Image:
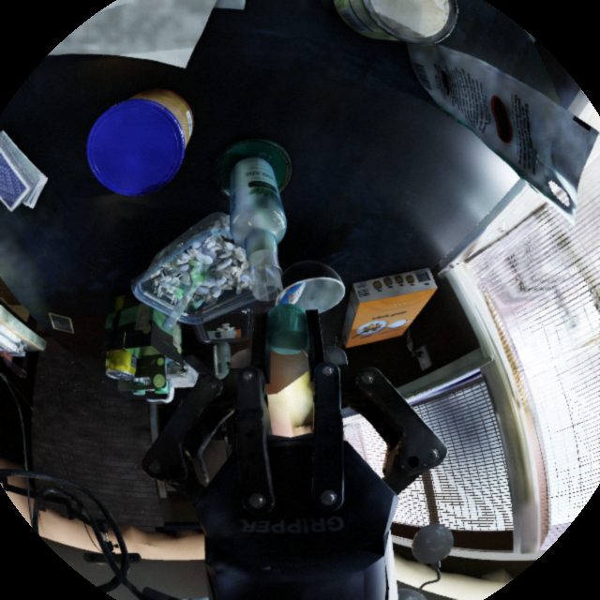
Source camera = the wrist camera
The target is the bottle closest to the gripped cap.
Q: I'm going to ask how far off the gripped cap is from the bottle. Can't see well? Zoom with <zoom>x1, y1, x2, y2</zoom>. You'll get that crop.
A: <zoom>230, 250, 350, 370</zoom>
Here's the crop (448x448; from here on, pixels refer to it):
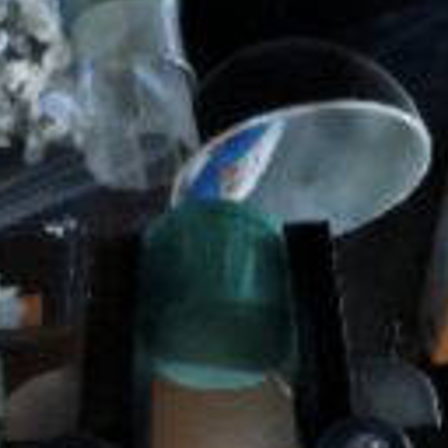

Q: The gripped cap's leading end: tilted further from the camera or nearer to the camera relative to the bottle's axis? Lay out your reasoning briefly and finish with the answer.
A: If it were straight, the gripped cap would be seen about 64° from end-on
It's seen about 48° from end-on
Its back end leans 64 - 48 = 16° nearer to the camera, so its leading end points further from the camera
So: further

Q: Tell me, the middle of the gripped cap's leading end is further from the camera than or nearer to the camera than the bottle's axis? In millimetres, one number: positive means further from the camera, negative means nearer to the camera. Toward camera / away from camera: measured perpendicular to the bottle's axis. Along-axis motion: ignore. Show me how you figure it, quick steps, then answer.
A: Leading end at [214, 248], bottle at [143, 160]
Gap along the axis ≈ 19.0 mm
Pushed straight on, it lands at [196, 156]
Its miss has a component of 4.9 px further from the camera
Scale that way ≈ 2.98 px/mm
Offset = 4.9 / 2.98 = 1.6 mm
So: 1.6

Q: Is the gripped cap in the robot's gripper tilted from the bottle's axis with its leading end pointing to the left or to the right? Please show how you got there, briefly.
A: Leading end at [214, 248]
20 mm back along its center line: [217, 343]
If it were straight, that would be at [236, 356]
The difference has a component of 17.5 px to the left
At about 6.28 px/mm, that's 17.5 / 6.28 = 2.8 mm
Its back end leans asin(2.8 / 20) = 8° that way, so its leading end points to the right
So: right

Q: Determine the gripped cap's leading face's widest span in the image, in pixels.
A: 146 px

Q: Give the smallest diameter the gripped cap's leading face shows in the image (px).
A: 97 px

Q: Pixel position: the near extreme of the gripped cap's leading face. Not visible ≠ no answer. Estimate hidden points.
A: [210, 197]

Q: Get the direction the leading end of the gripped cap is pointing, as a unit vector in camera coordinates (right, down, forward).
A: [-0.05, -0.70, 0.71]

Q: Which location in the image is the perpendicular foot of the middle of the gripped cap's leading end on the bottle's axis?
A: [159, 254]
